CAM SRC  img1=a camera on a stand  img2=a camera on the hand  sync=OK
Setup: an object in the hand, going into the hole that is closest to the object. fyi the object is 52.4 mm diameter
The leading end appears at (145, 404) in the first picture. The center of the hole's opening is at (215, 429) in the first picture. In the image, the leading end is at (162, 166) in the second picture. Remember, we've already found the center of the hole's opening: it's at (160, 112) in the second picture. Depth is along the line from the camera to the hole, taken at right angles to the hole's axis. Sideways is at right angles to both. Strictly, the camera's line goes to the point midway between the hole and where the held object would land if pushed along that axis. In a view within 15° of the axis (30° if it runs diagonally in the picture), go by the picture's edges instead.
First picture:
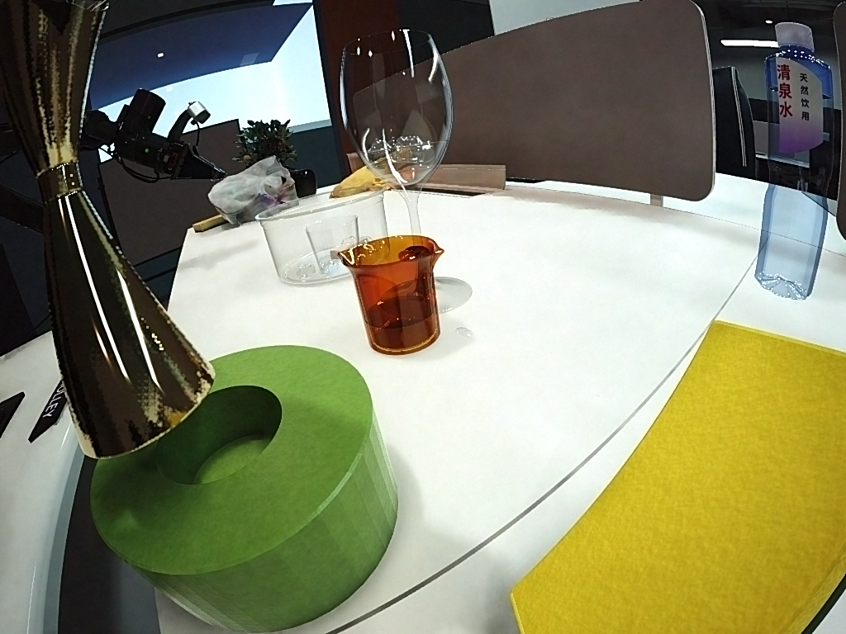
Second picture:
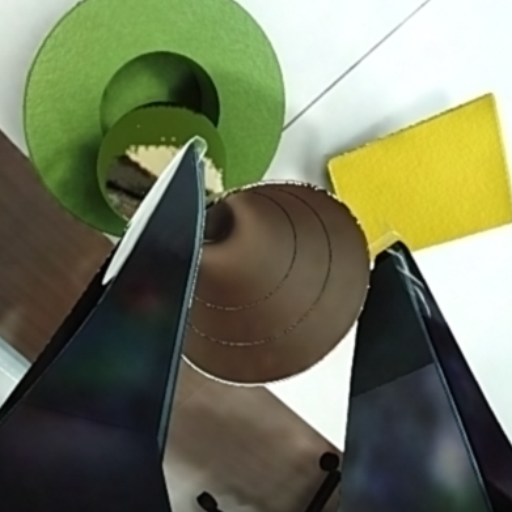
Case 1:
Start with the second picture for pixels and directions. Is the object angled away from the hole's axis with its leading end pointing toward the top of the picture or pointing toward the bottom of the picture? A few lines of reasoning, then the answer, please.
Leading end at (162, 166)
50 mm back along its center line: (189, 197)
If it were straight, that would be at (198, 204)
The difference has a component of 7.8 px toward the top of the picture
At about 3.02 px/mm, that's 7.8 / 3.02 = 2.6 mm
Its tail end leans asin(2.6 / 50) = 3° that way, so its leading end points toward the bottom of the picture
Final answer: Down
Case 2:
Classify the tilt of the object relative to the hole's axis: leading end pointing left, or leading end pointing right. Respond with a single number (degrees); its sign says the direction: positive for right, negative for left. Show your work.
Leading end at (162, 166)
50 mm back along its center line: (189, 197)
If it were straight, that would be at (198, 204)
The difference has a component of 8.9 px left
At about 3.07 px/mm, that's 8.9 / 3.07 = 2.9 mm
Its tail end leans asin(2.9 / 50) = 3° that way, so its leading end points right
Final answer: 3
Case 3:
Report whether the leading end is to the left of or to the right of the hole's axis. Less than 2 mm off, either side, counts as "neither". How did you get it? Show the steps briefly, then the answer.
Leading end at (162, 166), hole at (160, 112)
Gap along the axis ≈ 25.2 mm
Pushed straight in, it lands at (149, 153)
Its miss has a component of 12.7 px left
Scale that way ≈ 2.25 px/mm
Offset = 12.7 / 2.25 = 5.6 mm
Final answer: Left
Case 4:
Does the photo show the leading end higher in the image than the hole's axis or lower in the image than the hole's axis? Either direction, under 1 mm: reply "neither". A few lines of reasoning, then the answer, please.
Leading end at (162, 166), hole at (160, 112)
Gap along the axis ≈ 25.2 mm
Pushed straight in, it lands at (149, 153)
Its miss has a component of 39.5 px toward the bottom of the picture
Scale that way ≈ 2.24 px/mm
Offset = 39.5 / 2.24 = 17.6 mm
Final answer: Lower
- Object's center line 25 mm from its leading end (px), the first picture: (109, 333)
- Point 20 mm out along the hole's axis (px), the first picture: (191, 385)
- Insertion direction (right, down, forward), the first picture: [0.14, 0.88, 0.45]
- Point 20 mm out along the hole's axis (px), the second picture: (172, 120)
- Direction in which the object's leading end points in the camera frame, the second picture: [-0.31, -0.27, 0.91]
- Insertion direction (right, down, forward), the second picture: [-0.36, -0.31, 0.88]
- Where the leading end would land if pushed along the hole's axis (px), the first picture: (181, 461)
